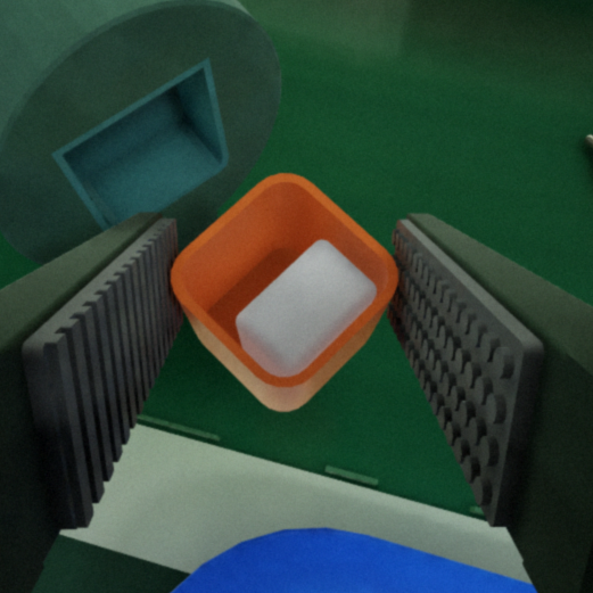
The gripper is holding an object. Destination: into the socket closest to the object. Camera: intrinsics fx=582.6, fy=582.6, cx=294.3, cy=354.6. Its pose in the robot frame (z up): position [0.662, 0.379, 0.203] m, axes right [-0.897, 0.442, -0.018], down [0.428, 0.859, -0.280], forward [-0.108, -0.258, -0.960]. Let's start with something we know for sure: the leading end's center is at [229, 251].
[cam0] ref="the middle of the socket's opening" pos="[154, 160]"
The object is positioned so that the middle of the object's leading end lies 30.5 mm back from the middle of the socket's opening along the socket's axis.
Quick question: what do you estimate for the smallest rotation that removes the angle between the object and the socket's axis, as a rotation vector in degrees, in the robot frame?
[3, 1, -8]
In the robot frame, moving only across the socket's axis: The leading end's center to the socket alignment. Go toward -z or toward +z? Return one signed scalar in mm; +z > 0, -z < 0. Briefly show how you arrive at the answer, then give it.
Move to the right ≈ -0.2 mm, along [-0.96, -0.19, 0.18]
Move away from the viewer ≈ 3.3 mm, along [-0.18, -0.04, -0.98]
z: -0.2 × 0.18 + 3.3 × -0.98 = -3.3 mm
Final answer: -3.3
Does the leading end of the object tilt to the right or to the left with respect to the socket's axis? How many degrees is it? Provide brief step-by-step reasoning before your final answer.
Leading end at [229, 251]
30 mm back along its center line: [332, 349]
If it were straight, that would be at [317, 360]
The difference has a component of 18.6 px to the right
At about 5.01 px/mm, that's 18.6 / 5.01 = 3.7 mm
Its rear end leans asin(3.7 / 30) = 7° that way, so its leading end points to the left
Final answer: Left, 7 degrees
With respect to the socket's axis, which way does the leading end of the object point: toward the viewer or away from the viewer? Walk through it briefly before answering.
If it were straight, the object would be seen about 65° from end-on
It's seen about 70° from end-on
Its rear end leans 70 - 65 = 5° away from the viewer, so its leading end points toward the viewer
Final answer: Toward
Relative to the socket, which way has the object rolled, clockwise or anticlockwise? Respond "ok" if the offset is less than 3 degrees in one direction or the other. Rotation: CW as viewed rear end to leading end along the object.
ok
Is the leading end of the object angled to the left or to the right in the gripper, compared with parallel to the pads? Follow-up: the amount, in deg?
Left, 45 degrees
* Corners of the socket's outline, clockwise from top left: [61, 154], [203, 67], [224, 164], [114, 236]
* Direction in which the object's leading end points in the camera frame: [-0.71, -0.69, 0.15]
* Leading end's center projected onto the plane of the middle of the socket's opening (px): [149, 152]
